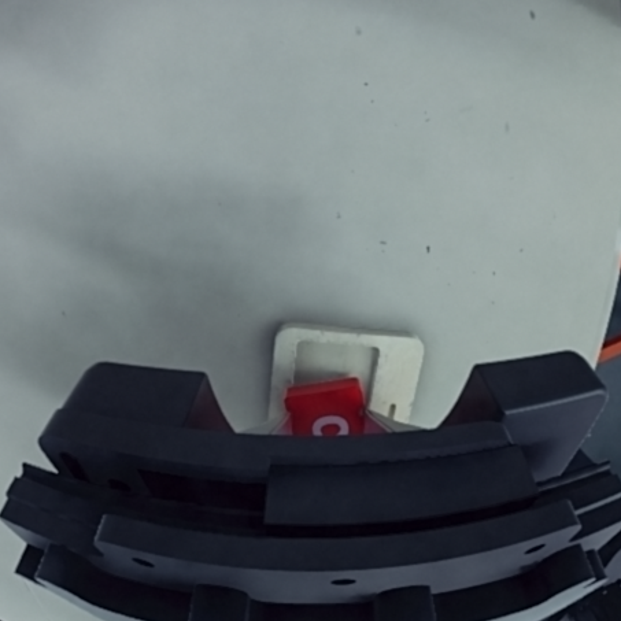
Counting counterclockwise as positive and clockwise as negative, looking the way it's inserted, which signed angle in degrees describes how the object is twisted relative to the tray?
17°

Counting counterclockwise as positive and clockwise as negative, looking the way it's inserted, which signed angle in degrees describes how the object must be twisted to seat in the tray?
-17°

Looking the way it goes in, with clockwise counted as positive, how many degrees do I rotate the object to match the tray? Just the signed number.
+17

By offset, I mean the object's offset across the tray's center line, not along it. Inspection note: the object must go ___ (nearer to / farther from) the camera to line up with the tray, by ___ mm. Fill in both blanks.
Farther from, 1.5 mm

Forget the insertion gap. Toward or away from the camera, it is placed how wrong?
Too much toward the camera

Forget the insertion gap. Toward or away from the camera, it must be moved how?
Away from the camera

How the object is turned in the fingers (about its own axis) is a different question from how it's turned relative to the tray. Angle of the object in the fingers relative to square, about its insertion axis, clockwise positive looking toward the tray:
-10°
